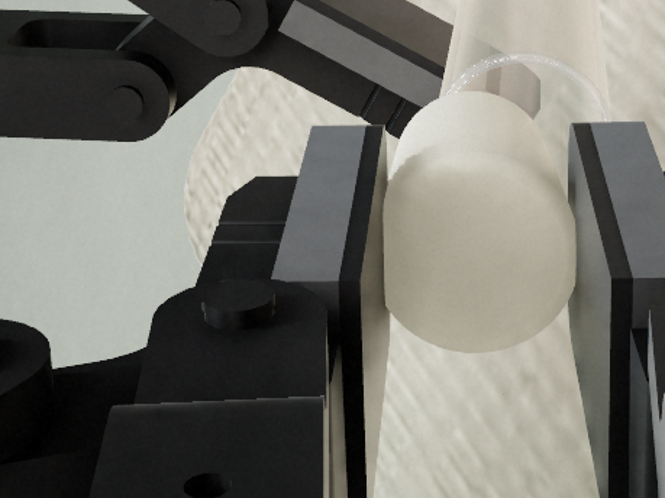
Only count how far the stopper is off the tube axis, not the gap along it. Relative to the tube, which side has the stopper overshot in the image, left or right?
Left

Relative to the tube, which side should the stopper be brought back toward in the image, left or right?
Right

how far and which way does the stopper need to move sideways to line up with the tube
5.3 mm right

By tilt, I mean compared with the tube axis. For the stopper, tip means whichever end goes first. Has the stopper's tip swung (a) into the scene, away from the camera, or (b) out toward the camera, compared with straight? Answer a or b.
a

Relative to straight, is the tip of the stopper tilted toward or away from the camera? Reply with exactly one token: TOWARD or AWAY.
AWAY

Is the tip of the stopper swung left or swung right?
It's swung left.

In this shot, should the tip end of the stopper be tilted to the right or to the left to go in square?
It should be tilted to the right.
